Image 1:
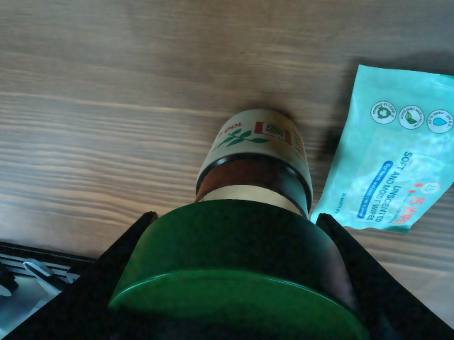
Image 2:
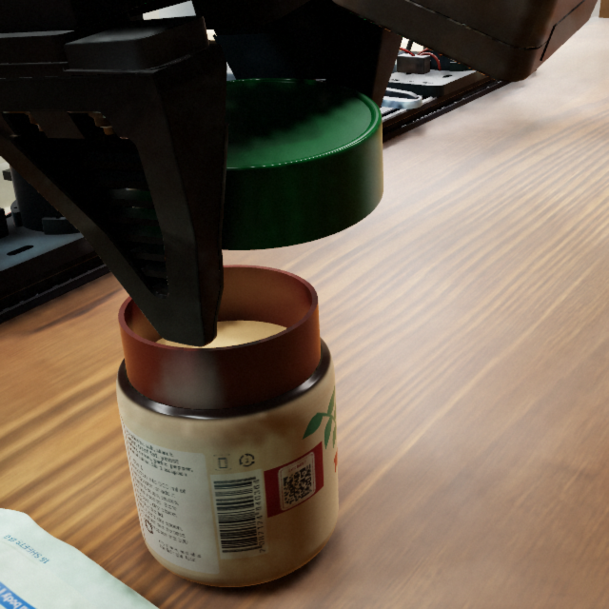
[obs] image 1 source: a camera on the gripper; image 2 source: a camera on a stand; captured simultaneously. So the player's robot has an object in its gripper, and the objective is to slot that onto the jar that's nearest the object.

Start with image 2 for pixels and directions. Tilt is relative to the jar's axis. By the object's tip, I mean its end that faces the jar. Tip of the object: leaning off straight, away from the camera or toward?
Away
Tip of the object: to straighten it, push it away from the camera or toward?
Toward
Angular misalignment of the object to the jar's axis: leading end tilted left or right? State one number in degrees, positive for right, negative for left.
1
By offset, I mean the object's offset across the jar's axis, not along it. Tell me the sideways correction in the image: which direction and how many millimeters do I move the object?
Left, 13.6 mm
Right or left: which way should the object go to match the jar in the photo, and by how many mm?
Left, 13.6 mm
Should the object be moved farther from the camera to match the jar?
Yes
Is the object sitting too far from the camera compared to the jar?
No
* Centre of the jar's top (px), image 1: (247, 228)
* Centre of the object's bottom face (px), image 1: (235, 279)
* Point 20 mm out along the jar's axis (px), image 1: (241, 264)
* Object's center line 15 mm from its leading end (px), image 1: (232, 328)
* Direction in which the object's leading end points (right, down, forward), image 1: [0.09, -0.52, 0.85]
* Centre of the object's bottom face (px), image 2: (257, 190)
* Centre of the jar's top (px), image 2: (218, 303)
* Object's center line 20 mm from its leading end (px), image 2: (251, 119)
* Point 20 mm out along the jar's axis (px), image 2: (212, 240)
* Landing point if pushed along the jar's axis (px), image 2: (266, 315)
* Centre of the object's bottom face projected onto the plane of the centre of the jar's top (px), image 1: (248, 202)
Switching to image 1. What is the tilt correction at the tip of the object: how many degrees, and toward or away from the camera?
4° toward the camera
